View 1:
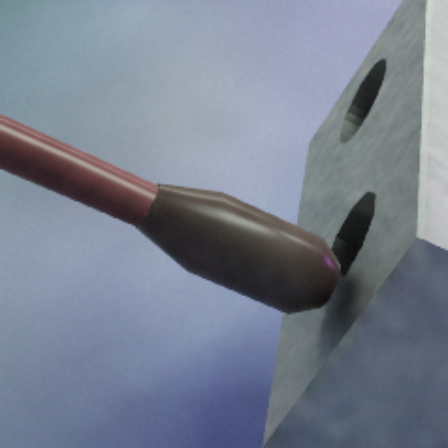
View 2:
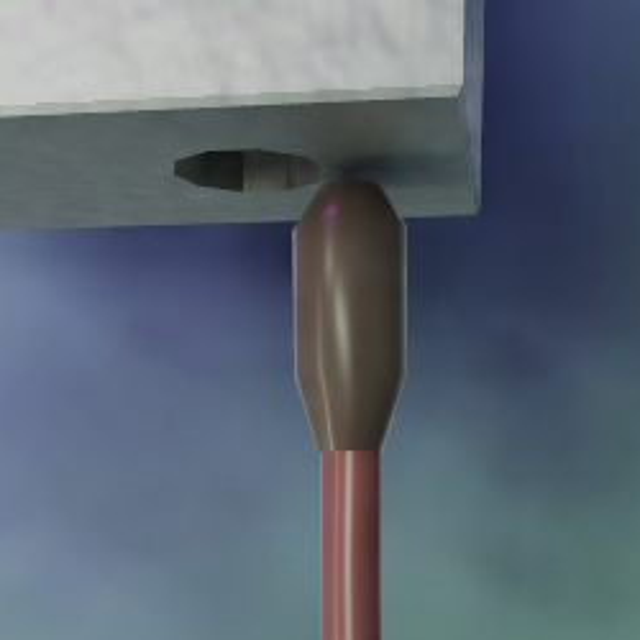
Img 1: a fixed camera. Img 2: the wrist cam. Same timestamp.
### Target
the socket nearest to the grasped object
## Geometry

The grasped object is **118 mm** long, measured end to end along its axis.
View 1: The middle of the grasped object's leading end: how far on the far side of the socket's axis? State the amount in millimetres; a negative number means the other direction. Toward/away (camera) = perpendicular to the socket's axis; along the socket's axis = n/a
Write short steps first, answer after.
View 1: leading end at (329, 286), socket at (348, 241)
View 2: leading end at (349, 188), socket at (249, 171)
Let g be the gap along the axis, d the offset away from view 1's camera, and s the offset downward in view 1
s ≈ 5.1 mm
In view 1 it looks -0.2 mm out along the axis: 0.97 g + 0.24 d = -0.2
In view 2 it looks 7.7 mm across the axis (right is positive): -0.67 d + 0.75 s = 7.7
Solving: g = 1.2 mm, d = -5.8 mm
So: -5.8
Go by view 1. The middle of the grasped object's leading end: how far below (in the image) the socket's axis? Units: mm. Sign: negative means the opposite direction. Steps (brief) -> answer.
Leading end at (329, 286), socket at (348, 241)
Gap along the axis ≈ 1.3 mm
Pushed straight in, it lands at (340, 290)
Its miss has a component of 48.6 px down in the image
Scale that way ≈ 9.48 px/mm
Offset = 48.6 / 9.48 = 5.1 mm
So: 5.1
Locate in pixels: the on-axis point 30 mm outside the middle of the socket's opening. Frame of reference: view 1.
(82, 119)
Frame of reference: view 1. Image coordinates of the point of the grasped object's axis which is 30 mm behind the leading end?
(49, 163)
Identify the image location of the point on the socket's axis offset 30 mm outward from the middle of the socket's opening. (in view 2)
(253, 562)
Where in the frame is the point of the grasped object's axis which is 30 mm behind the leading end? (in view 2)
(351, 578)
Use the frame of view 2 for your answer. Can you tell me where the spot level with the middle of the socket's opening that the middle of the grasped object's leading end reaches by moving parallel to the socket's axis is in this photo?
(349, 170)
